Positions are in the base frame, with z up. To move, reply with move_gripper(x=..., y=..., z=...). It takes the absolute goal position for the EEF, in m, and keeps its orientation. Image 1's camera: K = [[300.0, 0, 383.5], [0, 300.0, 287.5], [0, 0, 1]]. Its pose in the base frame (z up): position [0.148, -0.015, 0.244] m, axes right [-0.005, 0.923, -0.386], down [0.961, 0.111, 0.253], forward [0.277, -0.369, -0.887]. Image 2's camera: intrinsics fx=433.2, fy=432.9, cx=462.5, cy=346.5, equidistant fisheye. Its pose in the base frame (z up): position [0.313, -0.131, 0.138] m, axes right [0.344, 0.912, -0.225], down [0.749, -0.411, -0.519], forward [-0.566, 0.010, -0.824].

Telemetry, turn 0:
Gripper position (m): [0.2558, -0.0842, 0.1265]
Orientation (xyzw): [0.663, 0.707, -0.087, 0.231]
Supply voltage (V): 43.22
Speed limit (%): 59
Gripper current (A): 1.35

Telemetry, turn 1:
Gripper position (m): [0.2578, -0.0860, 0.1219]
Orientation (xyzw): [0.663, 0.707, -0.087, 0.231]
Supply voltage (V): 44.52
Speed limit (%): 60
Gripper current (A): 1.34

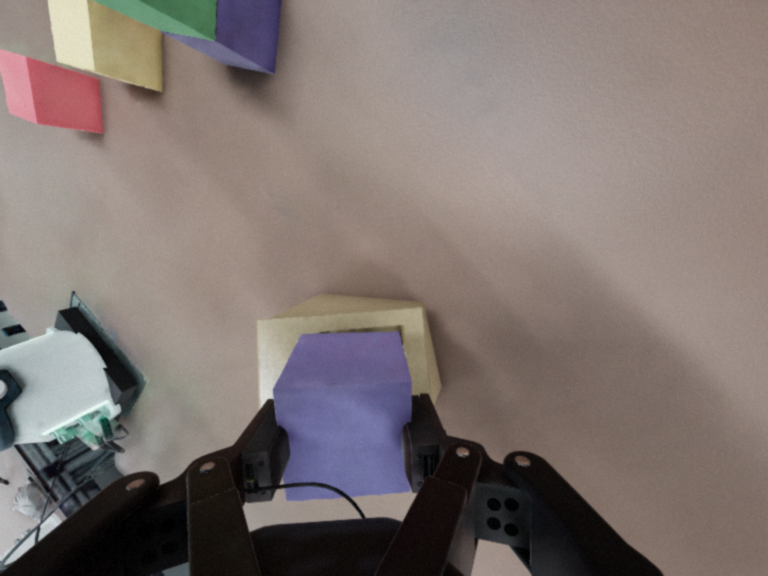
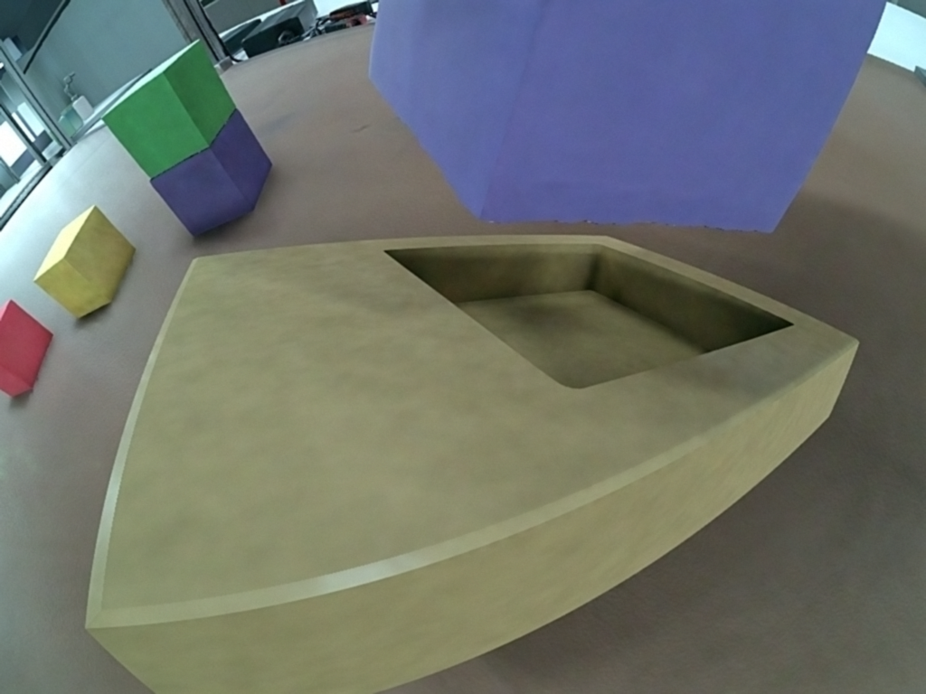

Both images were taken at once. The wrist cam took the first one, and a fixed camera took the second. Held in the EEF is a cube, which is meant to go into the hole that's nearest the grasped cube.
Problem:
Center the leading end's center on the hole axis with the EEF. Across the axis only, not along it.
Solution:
move_gripper(x=0.2599, y=-0.0783, z=0.1189)
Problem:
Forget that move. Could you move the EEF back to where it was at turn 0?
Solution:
move_gripper(x=0.2558, y=-0.0842, z=0.1265)
